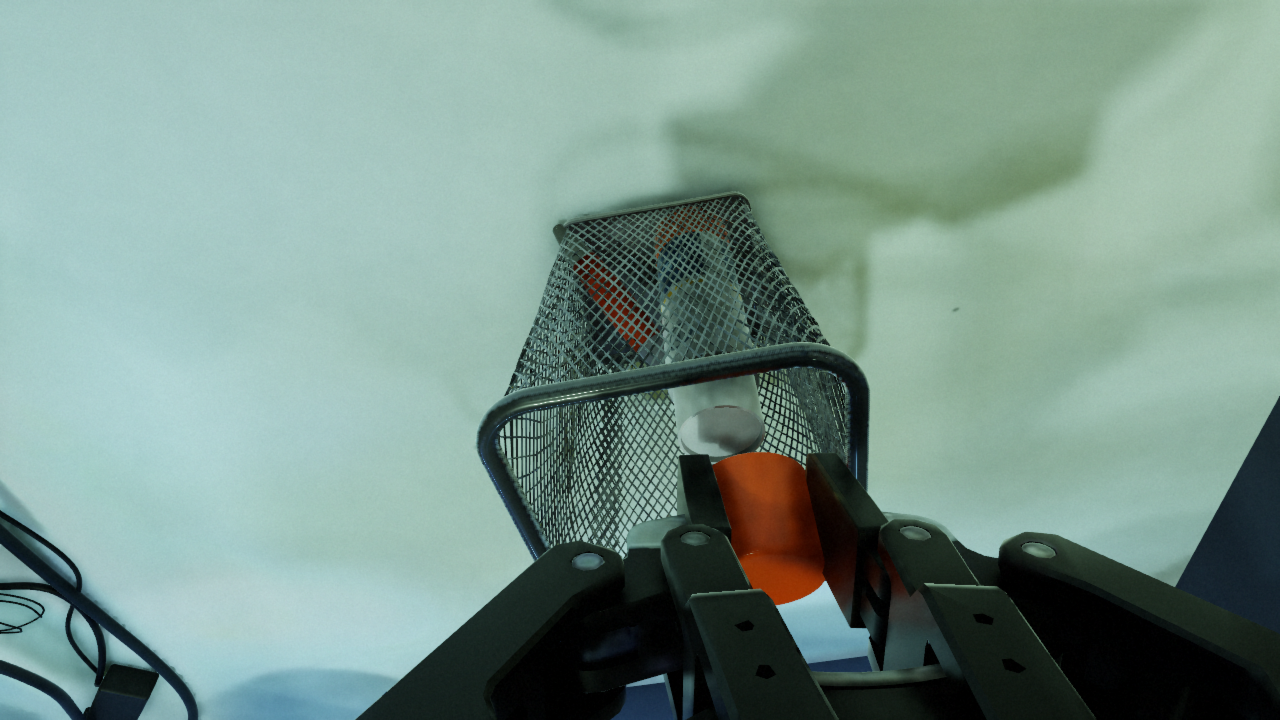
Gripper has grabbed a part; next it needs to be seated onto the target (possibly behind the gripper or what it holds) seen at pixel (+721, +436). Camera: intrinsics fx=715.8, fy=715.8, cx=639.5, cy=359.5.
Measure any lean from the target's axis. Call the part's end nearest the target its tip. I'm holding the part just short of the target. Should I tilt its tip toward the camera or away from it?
Away from the camera.
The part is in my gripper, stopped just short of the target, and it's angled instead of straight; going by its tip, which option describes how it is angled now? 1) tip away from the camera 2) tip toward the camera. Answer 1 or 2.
2
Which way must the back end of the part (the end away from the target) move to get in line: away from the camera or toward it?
Toward it
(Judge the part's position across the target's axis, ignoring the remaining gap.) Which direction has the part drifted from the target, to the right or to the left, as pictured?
It has drifted to the right.
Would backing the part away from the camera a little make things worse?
No
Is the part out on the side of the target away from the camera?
No
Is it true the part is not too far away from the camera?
Yes
